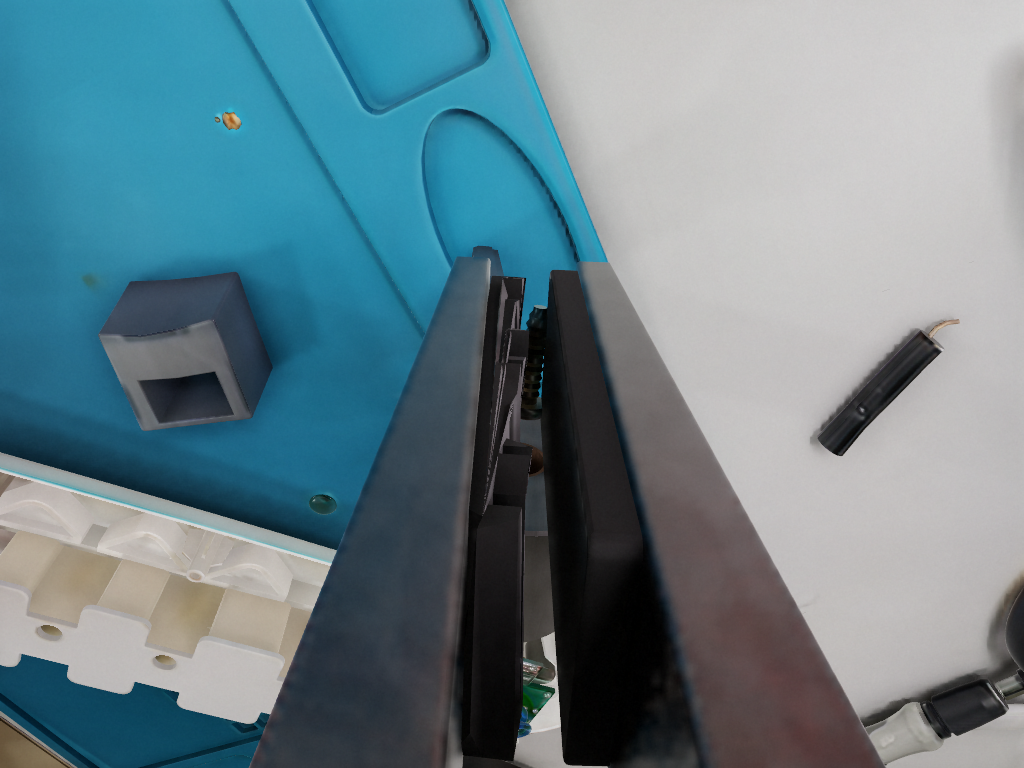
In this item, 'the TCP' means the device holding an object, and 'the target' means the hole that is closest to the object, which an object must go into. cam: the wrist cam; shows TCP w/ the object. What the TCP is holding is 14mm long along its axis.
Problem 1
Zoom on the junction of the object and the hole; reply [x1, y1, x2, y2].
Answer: [310, 240, 610, 540]
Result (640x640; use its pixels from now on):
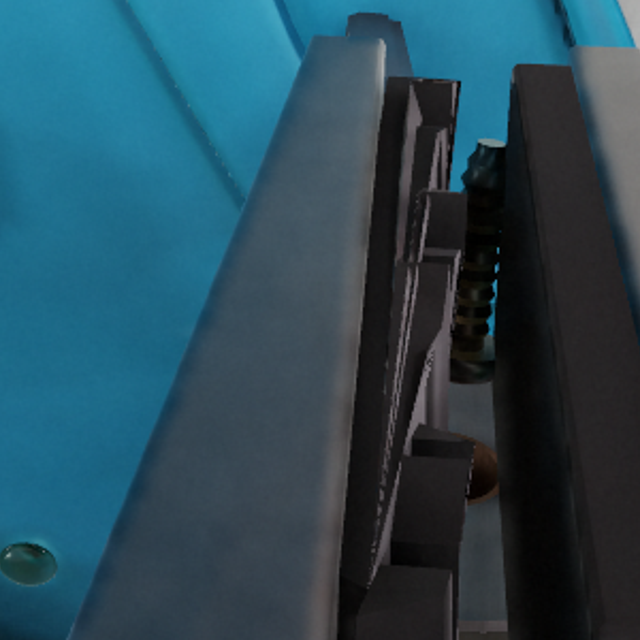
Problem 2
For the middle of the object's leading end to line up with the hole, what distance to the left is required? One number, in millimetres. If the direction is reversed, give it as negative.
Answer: -0.3
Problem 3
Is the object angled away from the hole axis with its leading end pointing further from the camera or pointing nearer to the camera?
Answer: nearer
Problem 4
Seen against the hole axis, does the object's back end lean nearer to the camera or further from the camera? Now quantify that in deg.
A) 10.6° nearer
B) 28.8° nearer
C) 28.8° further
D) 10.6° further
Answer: D
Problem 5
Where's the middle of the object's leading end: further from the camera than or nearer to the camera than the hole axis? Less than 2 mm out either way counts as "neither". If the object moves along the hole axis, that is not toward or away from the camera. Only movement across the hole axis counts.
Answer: nearer
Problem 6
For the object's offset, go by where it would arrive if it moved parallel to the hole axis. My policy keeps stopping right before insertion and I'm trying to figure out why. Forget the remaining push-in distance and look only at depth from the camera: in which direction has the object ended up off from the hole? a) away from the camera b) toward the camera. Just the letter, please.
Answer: b
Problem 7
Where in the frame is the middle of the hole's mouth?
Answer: (445, 467)
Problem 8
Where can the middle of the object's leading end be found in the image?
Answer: (458, 374)
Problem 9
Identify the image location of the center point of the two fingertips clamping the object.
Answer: (466, 223)
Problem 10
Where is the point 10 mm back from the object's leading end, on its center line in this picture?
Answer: (486, 208)
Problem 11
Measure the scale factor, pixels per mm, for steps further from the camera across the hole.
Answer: 10.5
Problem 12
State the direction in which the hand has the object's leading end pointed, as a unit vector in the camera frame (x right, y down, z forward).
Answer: [-0.14, 0.91, 0.39]
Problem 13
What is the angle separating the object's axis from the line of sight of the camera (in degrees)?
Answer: 64.8
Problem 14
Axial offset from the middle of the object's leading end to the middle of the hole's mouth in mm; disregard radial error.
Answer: 8.8 mm
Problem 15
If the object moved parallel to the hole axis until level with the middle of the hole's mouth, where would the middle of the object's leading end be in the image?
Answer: (434, 492)
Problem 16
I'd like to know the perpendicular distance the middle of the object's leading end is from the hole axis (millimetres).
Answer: 2.5
